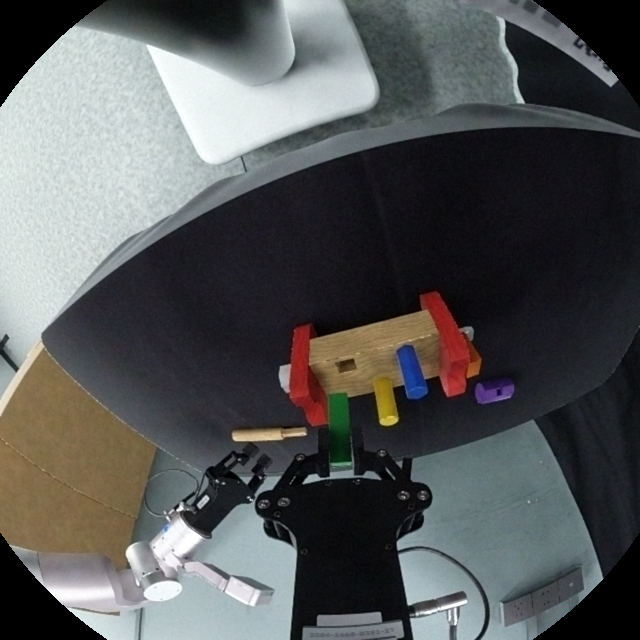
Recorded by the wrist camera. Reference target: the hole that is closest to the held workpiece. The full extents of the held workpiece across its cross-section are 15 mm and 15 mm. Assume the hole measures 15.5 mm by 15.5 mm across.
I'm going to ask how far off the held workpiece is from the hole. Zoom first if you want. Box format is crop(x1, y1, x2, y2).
crop(250, 320, 410, 480)
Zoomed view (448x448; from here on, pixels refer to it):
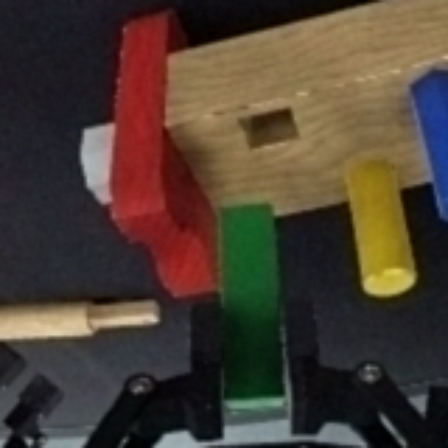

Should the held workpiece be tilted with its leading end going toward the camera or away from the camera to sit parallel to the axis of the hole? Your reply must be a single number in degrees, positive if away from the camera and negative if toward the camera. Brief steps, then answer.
If it were straight, the held workpiece would be seen about 56° from end-on
It's seen about 68° from end-on
Its tail end leans 68 - 56 = 12° away from the camera, so its leading end points toward the camera
Answer: 12

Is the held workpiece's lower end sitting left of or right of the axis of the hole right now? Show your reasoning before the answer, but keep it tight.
Leading end at [246, 213], hole at [270, 129]
Gap along the axis ≈ 25.2 mm
Pushed straight in, it lands at [242, 143]
Its miss has a component of 28.9 px left
Scale that way ≈ 3.35 px/mm
Offset = 28.9 / 3.35 = 8.6 mm
Answer: Left

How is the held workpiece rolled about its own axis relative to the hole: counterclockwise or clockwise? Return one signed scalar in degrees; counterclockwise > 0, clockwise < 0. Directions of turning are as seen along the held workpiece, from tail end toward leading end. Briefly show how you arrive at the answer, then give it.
Across its leading end, its midline runs from [219, 215] to [273, 211]
Matched to the hole, that would run from [220, 217] to [272, 209]
So it's rolled about 13° clockwise
Answer: -13

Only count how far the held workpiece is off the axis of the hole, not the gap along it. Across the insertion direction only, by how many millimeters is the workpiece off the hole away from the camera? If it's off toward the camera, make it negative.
+5.7 mm

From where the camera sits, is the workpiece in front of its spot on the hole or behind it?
behind
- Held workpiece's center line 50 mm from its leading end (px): [255, 389]
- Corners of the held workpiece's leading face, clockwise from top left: [217, 204], [272, 201], [273, 221], [221, 224]
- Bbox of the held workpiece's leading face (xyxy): [217, 201, 273, 224]
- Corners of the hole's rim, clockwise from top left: [237, 119], [289, 107], [302, 139], [252, 150]
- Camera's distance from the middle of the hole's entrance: 22.0 cm
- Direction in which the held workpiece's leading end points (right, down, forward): [-0.02, -0.78, 0.63]
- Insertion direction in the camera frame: [0.00, -0.64, 0.77]
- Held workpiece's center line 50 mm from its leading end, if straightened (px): [253, 380]
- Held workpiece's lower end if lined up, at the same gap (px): [276, 199]
